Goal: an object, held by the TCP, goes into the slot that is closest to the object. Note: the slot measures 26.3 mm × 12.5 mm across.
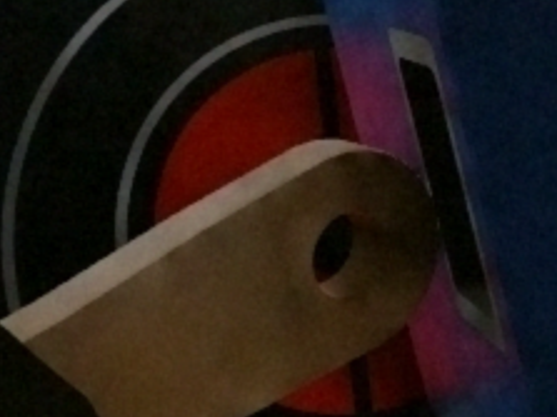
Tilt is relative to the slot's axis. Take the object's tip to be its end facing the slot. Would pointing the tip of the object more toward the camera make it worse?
No

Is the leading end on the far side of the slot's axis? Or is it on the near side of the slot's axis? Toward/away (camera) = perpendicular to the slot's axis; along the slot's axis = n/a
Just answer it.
far side

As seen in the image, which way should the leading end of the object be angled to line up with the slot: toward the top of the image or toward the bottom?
bottom

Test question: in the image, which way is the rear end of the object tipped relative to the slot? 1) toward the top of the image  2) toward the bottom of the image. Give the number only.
2

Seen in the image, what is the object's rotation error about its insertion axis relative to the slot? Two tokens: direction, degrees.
clockwise 6

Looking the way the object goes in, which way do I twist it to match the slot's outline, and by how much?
Counterclockwise, 6°

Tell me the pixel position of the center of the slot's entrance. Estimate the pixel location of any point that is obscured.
[445, 186]

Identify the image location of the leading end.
[417, 202]

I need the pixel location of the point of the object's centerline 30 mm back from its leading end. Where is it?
[164, 341]

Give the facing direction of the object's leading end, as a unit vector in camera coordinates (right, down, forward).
[0.78, -0.40, 0.48]

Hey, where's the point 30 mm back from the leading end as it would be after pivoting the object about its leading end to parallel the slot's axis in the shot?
[131, 295]

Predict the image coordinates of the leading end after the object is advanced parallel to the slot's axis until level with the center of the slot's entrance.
[441, 194]
